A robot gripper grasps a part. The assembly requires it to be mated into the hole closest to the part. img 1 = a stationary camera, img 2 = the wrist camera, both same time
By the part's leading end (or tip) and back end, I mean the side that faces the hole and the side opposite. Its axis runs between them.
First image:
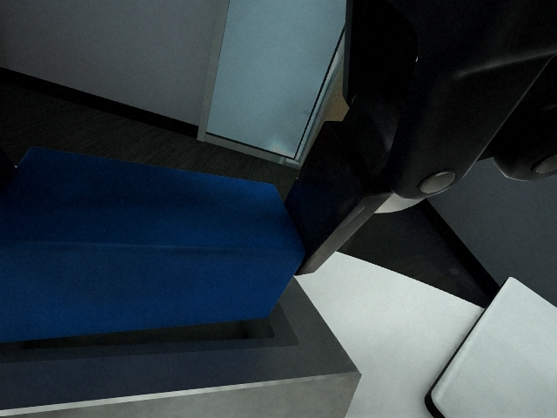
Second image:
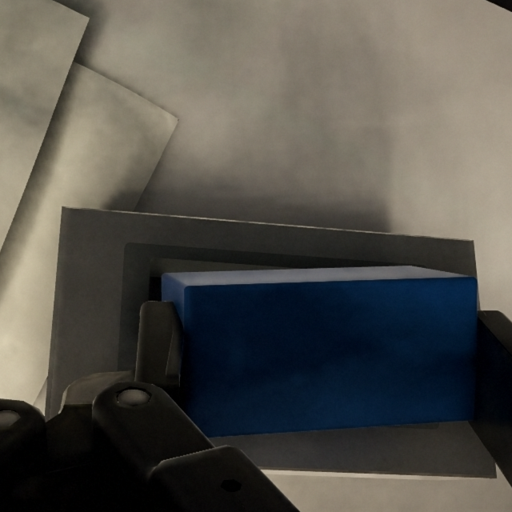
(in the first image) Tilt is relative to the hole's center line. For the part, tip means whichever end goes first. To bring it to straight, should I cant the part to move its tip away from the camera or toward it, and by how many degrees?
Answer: Tip toward the camera, 21°
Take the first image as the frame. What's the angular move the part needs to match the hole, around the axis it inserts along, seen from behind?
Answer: 6 degrees clockwise
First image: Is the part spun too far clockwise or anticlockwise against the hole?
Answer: anticlockwise
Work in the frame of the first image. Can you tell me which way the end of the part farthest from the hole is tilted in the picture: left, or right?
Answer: Right
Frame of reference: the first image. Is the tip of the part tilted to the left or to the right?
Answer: The tip is tilted to the left.
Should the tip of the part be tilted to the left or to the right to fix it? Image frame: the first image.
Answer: The tip should be tilted to the right.
